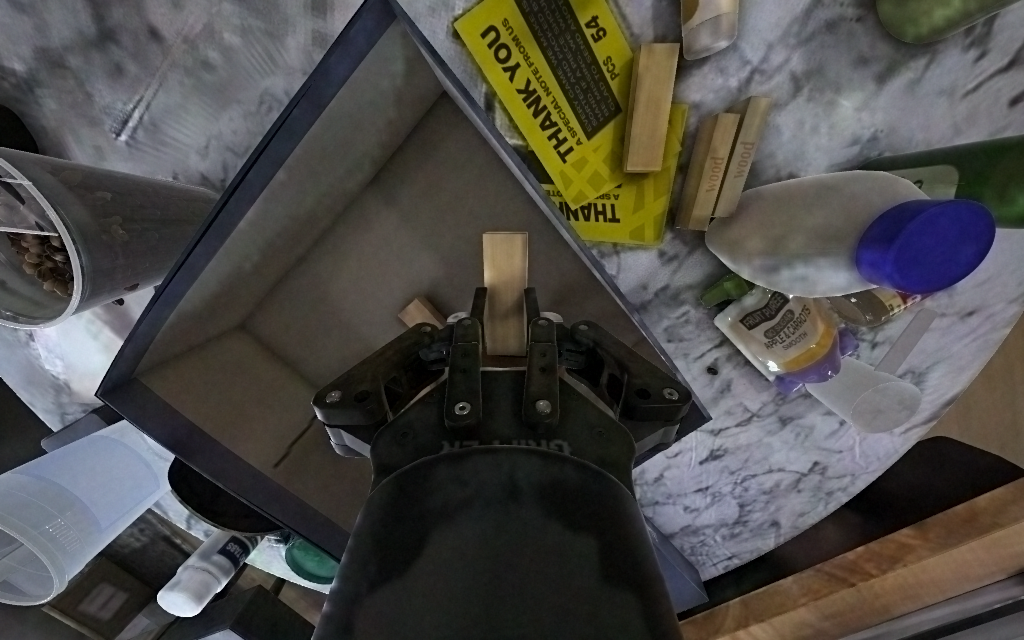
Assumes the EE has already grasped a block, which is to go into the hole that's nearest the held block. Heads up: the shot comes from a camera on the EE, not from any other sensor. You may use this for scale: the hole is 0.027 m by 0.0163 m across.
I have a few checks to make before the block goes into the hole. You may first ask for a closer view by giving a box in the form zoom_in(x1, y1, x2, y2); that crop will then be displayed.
zoom_in(390, 160, 610, 380)
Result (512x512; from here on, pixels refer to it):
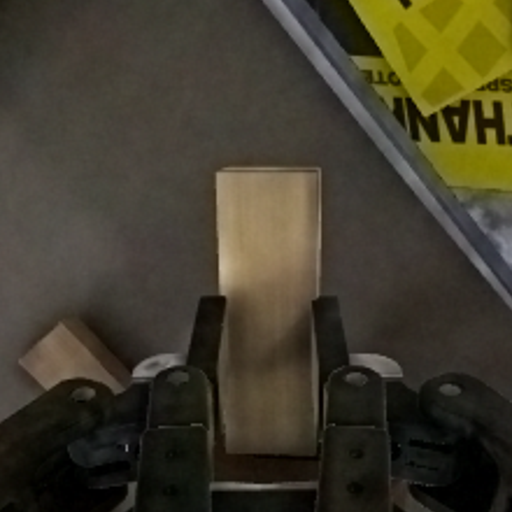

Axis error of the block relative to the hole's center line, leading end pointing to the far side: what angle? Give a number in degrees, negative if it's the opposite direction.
-1

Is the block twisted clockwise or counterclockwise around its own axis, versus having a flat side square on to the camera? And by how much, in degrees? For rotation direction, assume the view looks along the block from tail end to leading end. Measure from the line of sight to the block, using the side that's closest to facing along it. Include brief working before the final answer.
Across its leading end, its midline runs from (229, 442) to (317, 445)
Square to the camera, that would run from (228, 444) to (317, 443)
So it's rolled about 6° clockwise
Final answer: Clockwise, 6°

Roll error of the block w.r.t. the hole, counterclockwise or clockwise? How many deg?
Counterclockwise, 3°

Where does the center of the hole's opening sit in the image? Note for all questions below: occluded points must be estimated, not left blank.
(293, 447)

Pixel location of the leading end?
(273, 444)

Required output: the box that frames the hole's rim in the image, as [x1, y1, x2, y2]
[243, 432, 340, 462]

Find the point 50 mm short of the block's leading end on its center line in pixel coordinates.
(270, 272)

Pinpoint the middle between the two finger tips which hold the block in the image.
(269, 330)

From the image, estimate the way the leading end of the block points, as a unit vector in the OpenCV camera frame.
[0.01, 0.94, 0.33]

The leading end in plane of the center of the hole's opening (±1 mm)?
No

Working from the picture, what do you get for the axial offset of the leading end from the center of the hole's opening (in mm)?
3.4 mm

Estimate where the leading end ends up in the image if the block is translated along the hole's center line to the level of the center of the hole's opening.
(273, 454)

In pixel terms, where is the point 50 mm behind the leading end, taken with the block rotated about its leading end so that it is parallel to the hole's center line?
(272, 272)

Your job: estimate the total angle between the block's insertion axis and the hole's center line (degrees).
1°
